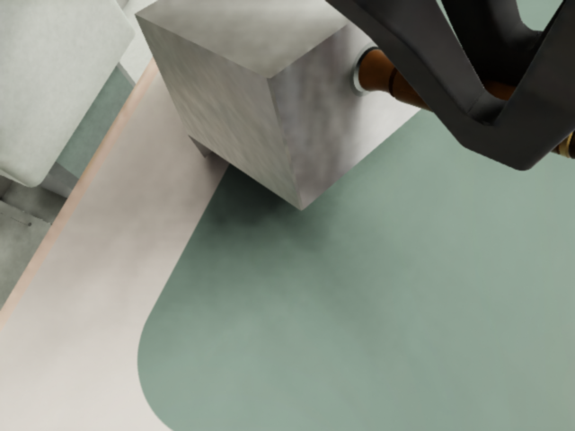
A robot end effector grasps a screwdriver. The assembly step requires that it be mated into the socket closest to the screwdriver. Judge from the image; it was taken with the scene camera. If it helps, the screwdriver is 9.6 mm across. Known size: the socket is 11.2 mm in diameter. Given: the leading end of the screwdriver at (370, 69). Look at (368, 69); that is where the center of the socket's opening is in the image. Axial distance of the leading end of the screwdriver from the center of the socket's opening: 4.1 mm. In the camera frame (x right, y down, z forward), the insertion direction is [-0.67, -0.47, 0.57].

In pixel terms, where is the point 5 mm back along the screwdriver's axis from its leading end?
(387, 74)

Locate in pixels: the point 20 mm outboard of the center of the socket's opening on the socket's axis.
(436, 96)

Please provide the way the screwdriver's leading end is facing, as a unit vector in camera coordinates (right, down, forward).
[-0.65, -0.41, 0.64]

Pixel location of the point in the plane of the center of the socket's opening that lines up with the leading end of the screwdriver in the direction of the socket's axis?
(357, 64)

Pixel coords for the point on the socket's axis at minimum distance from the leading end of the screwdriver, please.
(381, 74)

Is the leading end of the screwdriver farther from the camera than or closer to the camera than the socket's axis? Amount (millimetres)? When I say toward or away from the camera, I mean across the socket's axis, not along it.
5 mm closer

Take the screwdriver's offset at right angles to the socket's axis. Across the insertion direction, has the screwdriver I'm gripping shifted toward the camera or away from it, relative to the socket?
It has shifted toward the camera.

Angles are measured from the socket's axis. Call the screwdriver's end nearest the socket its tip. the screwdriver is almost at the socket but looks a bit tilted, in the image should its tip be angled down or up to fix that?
its tip should be angled up.
